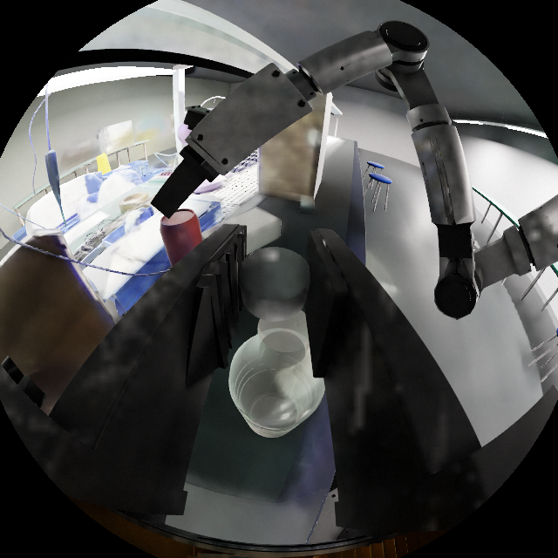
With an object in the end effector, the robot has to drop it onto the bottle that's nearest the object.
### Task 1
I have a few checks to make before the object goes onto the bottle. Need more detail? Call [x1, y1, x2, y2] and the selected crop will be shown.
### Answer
[200, 230, 340, 370]
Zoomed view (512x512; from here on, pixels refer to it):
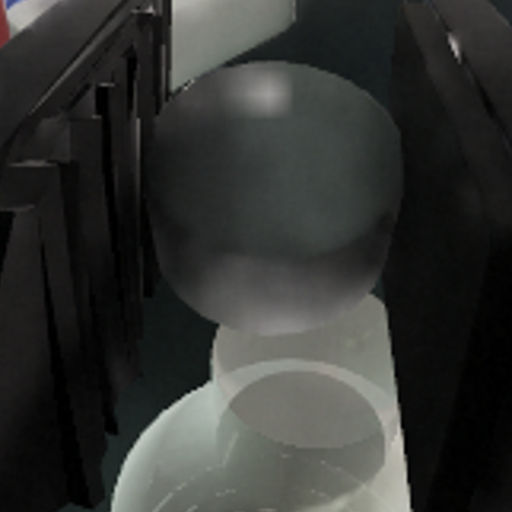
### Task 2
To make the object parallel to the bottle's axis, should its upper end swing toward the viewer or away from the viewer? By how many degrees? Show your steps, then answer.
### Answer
If it were straight, the object would be seen about 42° from end-on
It's seen about 35° from end-on
Its upper end leans 42 - 35 = 7° toward the viewer, so its leading end points away from the viewer
=> Away, 7 degrees
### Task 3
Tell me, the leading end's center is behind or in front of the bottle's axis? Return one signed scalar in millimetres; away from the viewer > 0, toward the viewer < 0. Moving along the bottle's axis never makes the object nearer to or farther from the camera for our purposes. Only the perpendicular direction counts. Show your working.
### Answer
Leading end at [271, 234], bottle at [314, 356]
Gap along the axis ≈ 8.6 mm
Pushed straight on, it lands at [268, 284]
Its miss has a component of 67.2 px away from the viewer
Scale that way ≈ 7.36 px/mm
Offset = 67.2 / 7.36 = 9.1 mm
=> 9.1
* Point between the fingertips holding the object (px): [277, 111]
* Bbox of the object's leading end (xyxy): [154, 145, 388, 339]
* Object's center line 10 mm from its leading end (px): [273, 174]
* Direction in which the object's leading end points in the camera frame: [-0.04, 0.63, 0.78]
